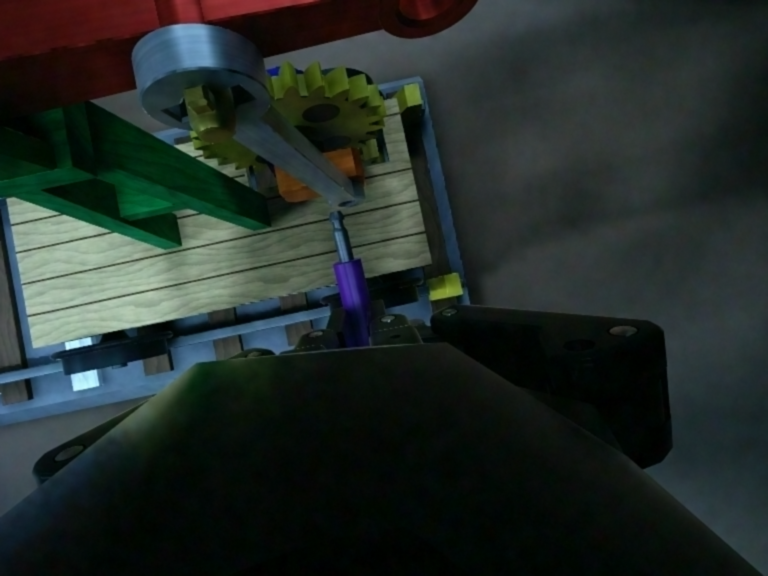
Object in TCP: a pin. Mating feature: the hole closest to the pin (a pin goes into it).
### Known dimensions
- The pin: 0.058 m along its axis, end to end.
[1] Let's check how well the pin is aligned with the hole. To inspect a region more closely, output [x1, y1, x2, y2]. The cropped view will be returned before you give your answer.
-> [270, 170, 370, 270]
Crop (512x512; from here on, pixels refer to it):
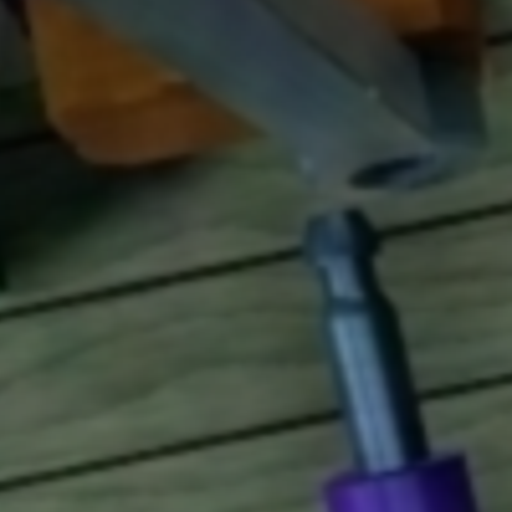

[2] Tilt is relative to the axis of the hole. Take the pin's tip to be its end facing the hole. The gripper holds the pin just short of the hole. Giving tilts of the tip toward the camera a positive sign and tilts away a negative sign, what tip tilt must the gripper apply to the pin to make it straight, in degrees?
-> -12°

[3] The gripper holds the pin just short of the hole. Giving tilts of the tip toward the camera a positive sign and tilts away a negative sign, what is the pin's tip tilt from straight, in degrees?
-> +12°

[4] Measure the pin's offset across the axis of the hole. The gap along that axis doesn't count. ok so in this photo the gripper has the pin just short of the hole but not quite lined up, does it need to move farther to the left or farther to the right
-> farther to the right

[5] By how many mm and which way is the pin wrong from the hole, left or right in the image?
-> 5.6 mm left

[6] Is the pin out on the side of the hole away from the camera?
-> No

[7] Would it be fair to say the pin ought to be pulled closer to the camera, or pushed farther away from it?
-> pushed

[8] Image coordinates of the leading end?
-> (333, 212)

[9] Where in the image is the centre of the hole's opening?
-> (399, 171)

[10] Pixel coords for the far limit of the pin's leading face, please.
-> (333, 213)

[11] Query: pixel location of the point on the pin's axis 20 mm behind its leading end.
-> (394, 468)

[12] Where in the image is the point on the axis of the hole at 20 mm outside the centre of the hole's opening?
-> (451, 421)

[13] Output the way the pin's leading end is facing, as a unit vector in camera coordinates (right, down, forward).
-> [-0.22, -0.96, -0.19]

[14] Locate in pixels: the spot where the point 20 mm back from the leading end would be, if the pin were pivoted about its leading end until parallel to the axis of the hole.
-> (387, 470)

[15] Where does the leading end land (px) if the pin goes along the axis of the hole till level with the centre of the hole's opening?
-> (324, 170)
